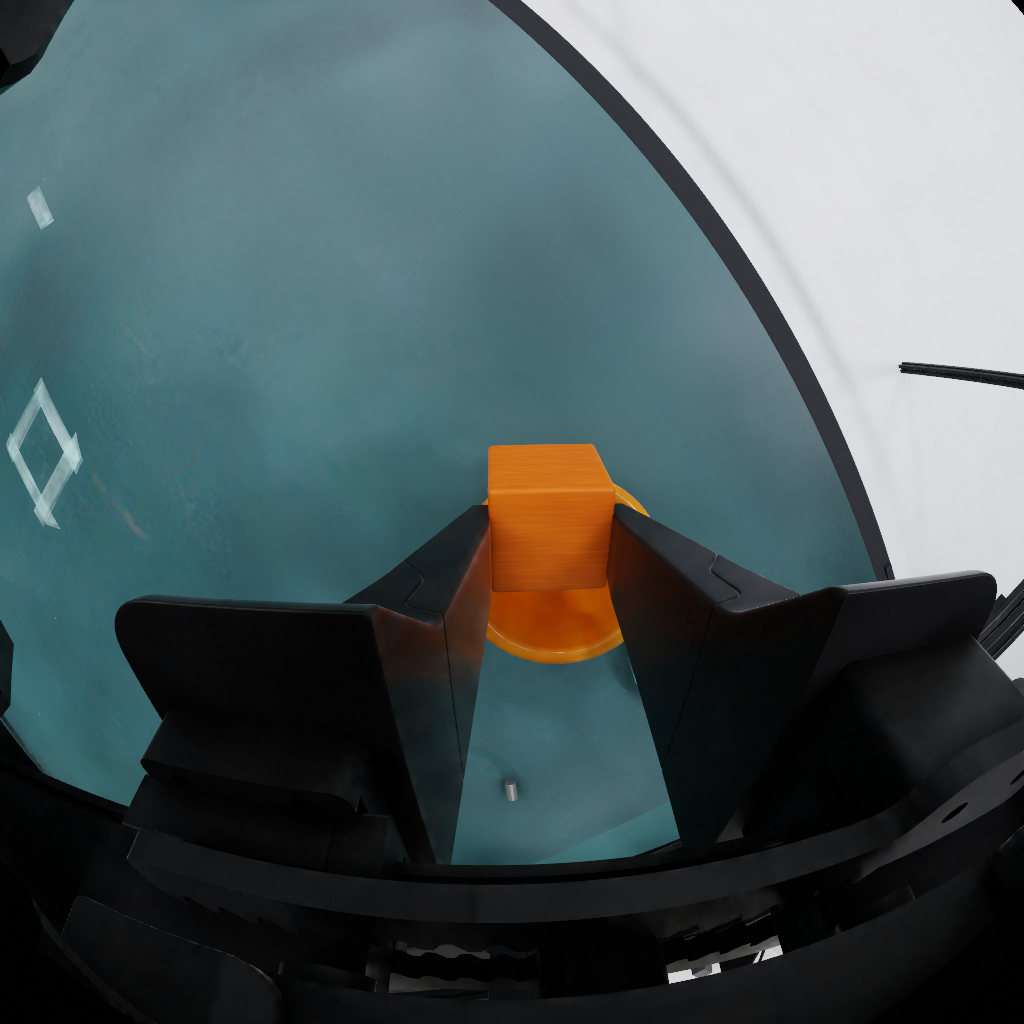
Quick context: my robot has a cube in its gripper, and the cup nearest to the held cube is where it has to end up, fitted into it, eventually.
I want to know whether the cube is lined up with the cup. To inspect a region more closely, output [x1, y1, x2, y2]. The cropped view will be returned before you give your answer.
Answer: [310, 230, 840, 760]
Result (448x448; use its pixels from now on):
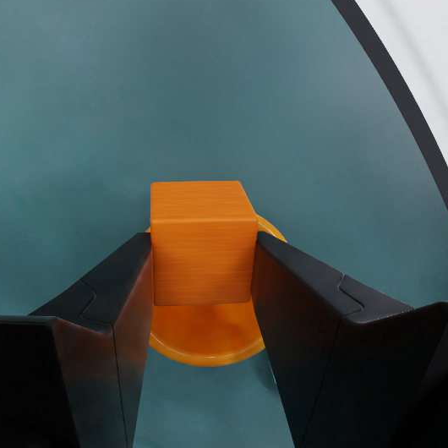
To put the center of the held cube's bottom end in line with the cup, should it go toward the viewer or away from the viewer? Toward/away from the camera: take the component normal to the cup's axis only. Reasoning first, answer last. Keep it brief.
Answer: Leading end at (195, 220), cup at (211, 294)
Gap along the axis ≈ 6.4 mm
Pushed straight in, it lands at (194, 215)
Its miss has a component of 81.0 px toward the viewer
Scale that way ≈ 2.94 px/mm
Offset = 81.0 / 2.94 = 27.6 mm
=> Away
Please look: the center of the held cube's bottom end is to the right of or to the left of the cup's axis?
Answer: Left
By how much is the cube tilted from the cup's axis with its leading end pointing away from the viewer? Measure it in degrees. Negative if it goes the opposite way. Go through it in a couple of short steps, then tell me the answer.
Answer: If it were straight, the cube would be seen about 14° from end-on
It's seen about 27° from end-on
Its tail end leans 27 - 14 = 13° away from the viewer, so its leading end points toward the viewer
=> -13
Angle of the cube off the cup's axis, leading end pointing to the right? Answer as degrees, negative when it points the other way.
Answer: -2
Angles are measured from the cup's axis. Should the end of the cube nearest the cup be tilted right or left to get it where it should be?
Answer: right
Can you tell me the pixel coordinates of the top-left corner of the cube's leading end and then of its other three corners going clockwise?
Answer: (150, 181), (239, 179), (234, 255), (153, 257)
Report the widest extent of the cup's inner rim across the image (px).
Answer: 152 px
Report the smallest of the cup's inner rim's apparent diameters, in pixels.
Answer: 138 px
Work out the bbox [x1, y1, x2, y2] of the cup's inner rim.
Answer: [135, 220, 286, 358]
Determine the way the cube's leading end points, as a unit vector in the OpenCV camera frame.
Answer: [-0.04, -0.48, 0.88]
